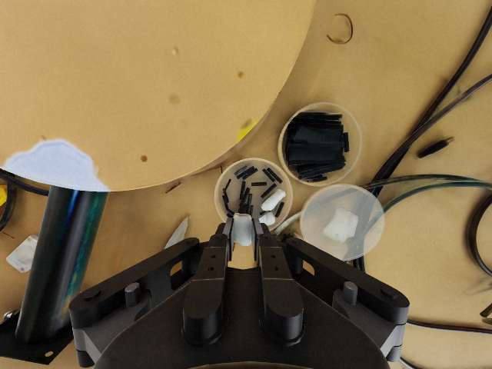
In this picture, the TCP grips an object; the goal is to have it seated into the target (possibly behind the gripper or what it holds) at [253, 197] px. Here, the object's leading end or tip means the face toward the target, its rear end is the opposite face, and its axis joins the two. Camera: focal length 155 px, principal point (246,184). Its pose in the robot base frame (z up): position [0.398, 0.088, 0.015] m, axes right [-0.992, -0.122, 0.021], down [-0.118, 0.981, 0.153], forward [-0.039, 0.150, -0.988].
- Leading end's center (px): (242,227)
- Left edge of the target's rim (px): (215,202)
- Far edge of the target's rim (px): (257,233)
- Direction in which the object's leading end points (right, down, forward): [-0.02, -0.15, 0.99]
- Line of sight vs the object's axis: 24 degrees
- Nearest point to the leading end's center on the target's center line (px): (255,204)
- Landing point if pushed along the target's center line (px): (242,217)
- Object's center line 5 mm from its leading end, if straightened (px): (242,230)
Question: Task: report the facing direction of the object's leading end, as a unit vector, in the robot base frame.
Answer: [0.00, 0.01, -1.00]
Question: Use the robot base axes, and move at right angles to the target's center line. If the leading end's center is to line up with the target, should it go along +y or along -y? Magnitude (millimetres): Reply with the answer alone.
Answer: 25.2 mm -y
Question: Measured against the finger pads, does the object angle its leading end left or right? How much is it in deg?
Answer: Hard to tell from this view: somewhere between 8 degrees left and 26 degrees right. I'd look again from closer, or from another side.
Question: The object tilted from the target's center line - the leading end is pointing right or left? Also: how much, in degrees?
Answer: Can't tell exactly from this view: somewhere between 26 degrees left and 9 degrees right. A closer look or another angle would help.
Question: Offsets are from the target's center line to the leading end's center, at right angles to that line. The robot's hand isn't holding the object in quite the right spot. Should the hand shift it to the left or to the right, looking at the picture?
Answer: It should shift it to the right.
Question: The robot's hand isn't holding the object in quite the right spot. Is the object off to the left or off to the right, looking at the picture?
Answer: It's off to the left.
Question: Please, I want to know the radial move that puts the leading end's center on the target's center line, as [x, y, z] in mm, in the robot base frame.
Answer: [-9.8, -25.2, 0.0]
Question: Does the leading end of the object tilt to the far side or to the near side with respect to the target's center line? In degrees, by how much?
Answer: Can't tell exactly from this view: somewhere between 10 degrees to the near side and 25 degrees to the far side. I'd look again from closer, or from another side.
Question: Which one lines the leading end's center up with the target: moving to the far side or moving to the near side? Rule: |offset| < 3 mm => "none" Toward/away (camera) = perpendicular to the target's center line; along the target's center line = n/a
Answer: Near side
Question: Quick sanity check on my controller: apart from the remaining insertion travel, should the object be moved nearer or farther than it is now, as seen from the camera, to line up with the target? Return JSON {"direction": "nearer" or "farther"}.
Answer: {"direction": "nearer"}
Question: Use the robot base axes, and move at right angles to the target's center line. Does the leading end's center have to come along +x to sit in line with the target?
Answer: No
